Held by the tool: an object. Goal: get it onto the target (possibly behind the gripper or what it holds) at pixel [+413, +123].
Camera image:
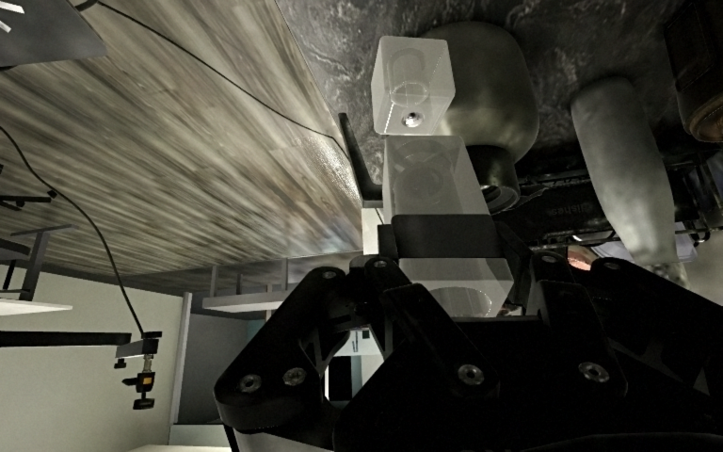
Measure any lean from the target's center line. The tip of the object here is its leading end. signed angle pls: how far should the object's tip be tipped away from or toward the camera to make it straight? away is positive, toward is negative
-24°

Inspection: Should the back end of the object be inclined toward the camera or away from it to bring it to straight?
The back end should be inclined 24° away from the camera.

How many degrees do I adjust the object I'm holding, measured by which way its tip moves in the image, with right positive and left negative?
2°

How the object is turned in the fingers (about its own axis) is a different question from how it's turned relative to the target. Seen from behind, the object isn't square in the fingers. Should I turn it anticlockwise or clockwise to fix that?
anticlockwise

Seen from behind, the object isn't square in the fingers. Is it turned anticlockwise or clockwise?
clockwise
